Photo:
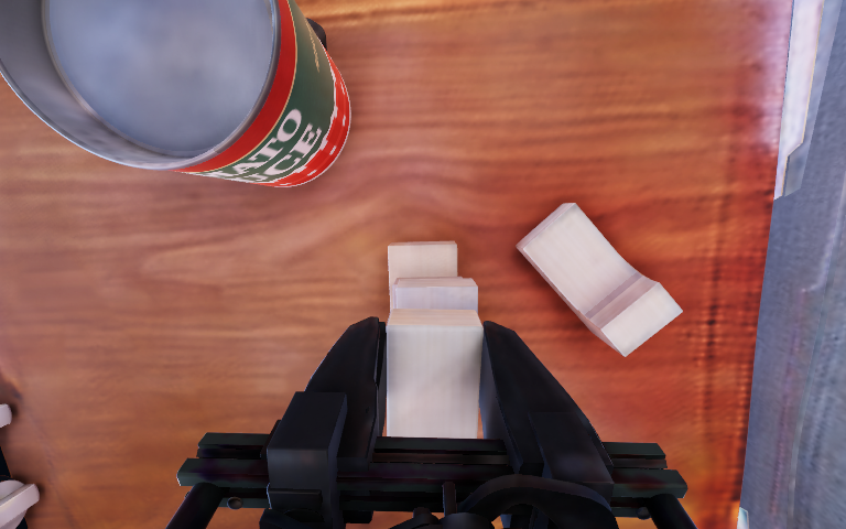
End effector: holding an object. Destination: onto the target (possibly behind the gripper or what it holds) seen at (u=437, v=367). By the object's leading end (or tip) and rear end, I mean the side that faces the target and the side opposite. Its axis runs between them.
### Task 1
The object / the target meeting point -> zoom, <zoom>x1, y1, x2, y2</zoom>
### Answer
<zoom>270, 219, 580, 529</zoom>
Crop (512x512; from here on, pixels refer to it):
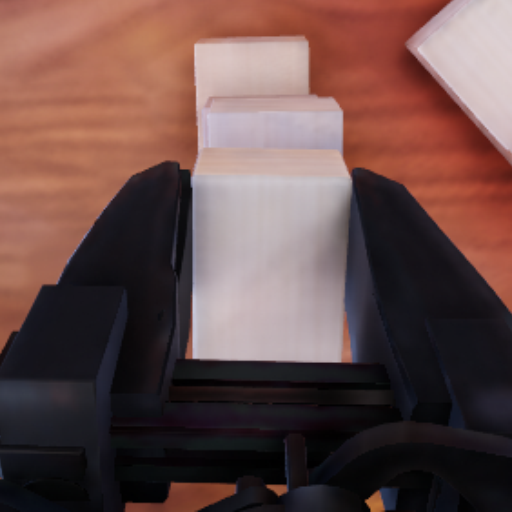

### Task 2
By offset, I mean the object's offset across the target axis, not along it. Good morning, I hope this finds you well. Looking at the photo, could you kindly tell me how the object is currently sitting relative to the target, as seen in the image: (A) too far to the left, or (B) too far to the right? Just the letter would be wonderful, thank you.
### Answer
A

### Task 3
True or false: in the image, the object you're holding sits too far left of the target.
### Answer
True

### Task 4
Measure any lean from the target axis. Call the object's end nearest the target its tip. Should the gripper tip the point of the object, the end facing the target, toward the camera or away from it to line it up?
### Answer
Away from it

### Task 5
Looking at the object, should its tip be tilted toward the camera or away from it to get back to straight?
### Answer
away

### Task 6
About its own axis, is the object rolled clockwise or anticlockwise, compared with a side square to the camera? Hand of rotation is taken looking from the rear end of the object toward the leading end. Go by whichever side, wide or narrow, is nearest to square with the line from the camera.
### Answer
clockwise

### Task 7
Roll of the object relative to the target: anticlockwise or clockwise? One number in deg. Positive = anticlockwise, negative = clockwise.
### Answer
-2

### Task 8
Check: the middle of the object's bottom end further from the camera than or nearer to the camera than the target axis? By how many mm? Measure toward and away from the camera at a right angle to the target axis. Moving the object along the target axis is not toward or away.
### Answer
6.7 mm further

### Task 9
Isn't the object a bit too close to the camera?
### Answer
No

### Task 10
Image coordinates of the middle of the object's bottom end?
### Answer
[267, 277]

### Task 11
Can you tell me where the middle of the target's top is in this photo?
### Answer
[276, 244]

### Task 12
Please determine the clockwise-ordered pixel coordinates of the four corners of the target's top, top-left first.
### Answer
[206, 111], [345, 109], [341, 368], [213, 368]

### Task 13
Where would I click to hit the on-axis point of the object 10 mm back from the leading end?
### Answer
[267, 306]

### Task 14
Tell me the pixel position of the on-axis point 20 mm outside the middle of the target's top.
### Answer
[279, 294]

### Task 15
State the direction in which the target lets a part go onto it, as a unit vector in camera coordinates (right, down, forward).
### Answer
[0.02, -0.16, 0.99]

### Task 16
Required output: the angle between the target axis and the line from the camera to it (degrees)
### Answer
27

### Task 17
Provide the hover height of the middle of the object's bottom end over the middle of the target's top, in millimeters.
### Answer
2.1

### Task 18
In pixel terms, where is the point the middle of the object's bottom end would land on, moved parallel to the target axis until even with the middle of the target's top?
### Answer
[266, 272]

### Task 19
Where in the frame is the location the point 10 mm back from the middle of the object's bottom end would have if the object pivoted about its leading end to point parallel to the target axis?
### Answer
[267, 303]

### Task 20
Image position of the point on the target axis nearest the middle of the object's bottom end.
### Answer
[276, 249]

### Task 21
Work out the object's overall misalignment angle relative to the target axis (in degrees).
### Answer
4
